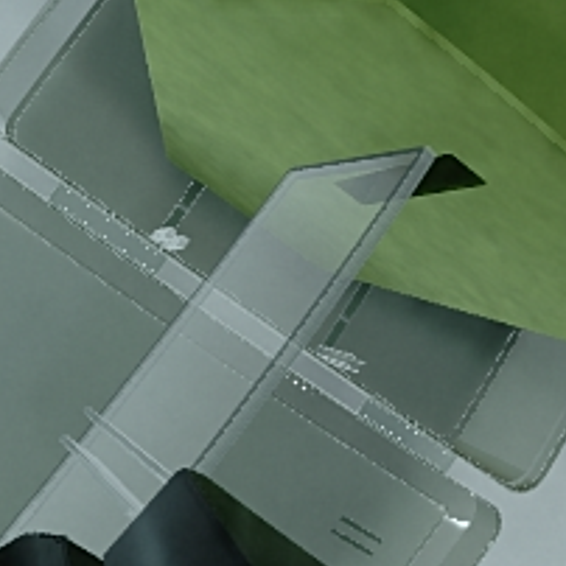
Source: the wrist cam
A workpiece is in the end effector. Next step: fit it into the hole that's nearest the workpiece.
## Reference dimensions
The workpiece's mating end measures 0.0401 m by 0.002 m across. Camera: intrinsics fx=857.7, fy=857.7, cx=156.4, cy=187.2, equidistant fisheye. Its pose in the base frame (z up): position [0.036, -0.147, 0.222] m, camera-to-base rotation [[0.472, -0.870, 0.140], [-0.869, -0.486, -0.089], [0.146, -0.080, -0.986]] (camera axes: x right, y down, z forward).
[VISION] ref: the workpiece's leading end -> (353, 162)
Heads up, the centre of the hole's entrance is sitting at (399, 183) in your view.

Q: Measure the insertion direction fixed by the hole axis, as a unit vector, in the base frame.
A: [0.99, -0.11, 0.00]
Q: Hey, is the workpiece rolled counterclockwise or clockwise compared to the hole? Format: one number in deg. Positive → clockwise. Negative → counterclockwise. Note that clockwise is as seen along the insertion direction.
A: 8.2
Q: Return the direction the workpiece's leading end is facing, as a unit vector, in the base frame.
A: [0.98, -0.19, -0.08]
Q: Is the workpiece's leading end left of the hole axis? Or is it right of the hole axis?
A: Left
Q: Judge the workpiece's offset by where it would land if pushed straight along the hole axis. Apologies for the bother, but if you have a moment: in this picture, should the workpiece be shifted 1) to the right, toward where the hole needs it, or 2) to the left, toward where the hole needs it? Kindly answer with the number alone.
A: 1
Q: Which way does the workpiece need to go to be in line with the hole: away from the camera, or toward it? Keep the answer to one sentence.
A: It needs to go away from the camera.
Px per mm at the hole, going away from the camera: 2.0
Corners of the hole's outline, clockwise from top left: (332, 182), (450, 152), (489, 184), (362, 205)
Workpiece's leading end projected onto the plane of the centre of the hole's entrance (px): (364, 144)
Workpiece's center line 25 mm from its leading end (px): (254, 297)
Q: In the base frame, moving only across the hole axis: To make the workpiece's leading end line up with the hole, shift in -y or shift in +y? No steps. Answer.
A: -y
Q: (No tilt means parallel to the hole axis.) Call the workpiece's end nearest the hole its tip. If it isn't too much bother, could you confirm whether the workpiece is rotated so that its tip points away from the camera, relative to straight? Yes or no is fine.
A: Yes
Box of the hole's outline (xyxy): [332, 152, 489, 205]
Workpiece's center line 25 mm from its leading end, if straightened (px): (260, 304)
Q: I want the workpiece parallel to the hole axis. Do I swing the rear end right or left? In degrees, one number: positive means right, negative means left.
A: 2.8
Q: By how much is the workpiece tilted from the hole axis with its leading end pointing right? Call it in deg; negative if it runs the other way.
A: 2.8
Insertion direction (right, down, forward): [0.57, -0.81, 0.15]
